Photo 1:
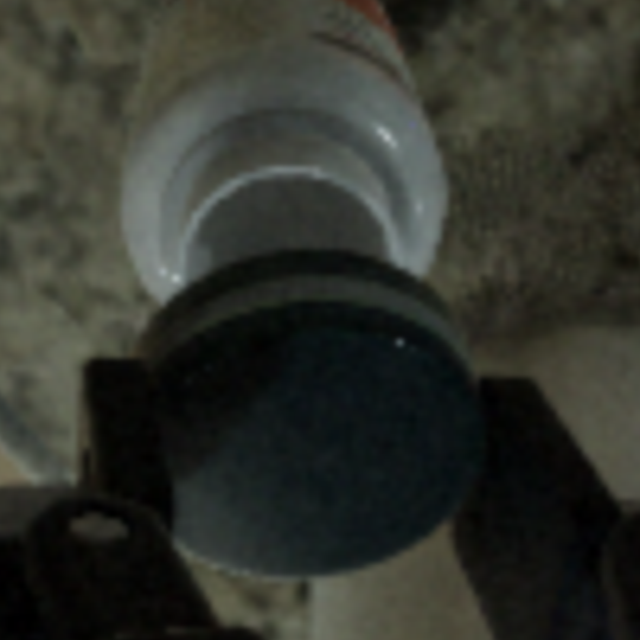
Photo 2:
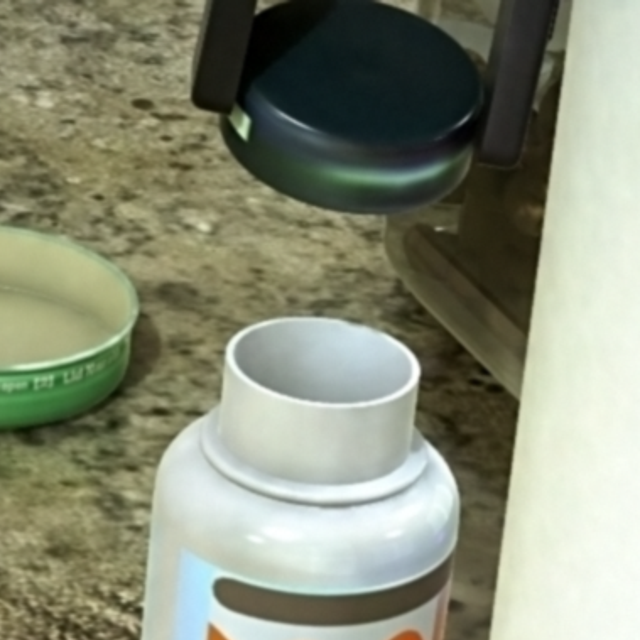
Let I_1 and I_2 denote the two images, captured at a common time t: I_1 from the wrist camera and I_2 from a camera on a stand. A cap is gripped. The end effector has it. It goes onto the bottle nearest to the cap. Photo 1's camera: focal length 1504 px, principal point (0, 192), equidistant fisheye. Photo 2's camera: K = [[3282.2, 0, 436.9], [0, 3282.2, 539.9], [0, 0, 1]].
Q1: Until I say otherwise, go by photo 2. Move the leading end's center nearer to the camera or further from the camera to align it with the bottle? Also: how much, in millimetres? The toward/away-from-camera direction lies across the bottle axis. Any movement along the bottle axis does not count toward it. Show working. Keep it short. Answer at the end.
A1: Photo 2: leading end at (344, 136), bottle at (323, 361)
Photo 1: leading end at (299, 384), bottle at (289, 272)
Let g be the gap along the axis, d the offset away from photo 2's camera, and s the offset to the right in photo 2
s ≈ -0.6 mm
In photo 2 it looks 35.4 mm out along the axis: 0.89 g + 0.45 d = 35.4
In photo 1 it looks 13.0 mm out along the axis: 0.42 g - 0.88 d + 0.21 s = 13.0
Solving: g = 38.1 mm, d = 3.3 mm
=> 3.3 mm nearer
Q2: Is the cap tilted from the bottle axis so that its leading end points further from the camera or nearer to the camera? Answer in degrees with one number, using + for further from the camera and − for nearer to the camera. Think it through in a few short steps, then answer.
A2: If it were straight, the cap would be seen about 67° from end-on
It's seen about 54° from end-on
Its rear end leans 67 - 54 = 13° nearer to the camera, so its leading end points further from the camera
=> 13
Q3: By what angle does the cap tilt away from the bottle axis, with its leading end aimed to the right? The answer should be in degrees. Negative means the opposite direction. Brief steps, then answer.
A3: Leading end at (344, 136)
10 mm back along its center line: (355, 84)
If it were straight, that would be at (351, 77)
The difference has a component of 5.0 px to the right
At about 6.45 px/mm, that's 5.0 / 6.45 = 0.8 mm
Its rear end leans asin(0.8 / 10) = 5° that way, so its leading end points to the left
=> -5
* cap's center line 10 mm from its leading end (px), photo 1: (305, 445)
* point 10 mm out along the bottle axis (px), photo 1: (291, 303)
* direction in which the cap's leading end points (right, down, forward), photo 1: [0.08, -0.57, 0.82]
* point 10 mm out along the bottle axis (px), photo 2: (329, 305)
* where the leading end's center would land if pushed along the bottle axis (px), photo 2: (320, 351)
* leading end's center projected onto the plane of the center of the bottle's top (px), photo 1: (288, 251)
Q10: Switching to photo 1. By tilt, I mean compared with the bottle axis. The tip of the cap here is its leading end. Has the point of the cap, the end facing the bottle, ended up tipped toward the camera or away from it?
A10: Toward the camera
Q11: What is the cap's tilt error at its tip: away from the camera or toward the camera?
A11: The tip is off by 14° toward the camera.
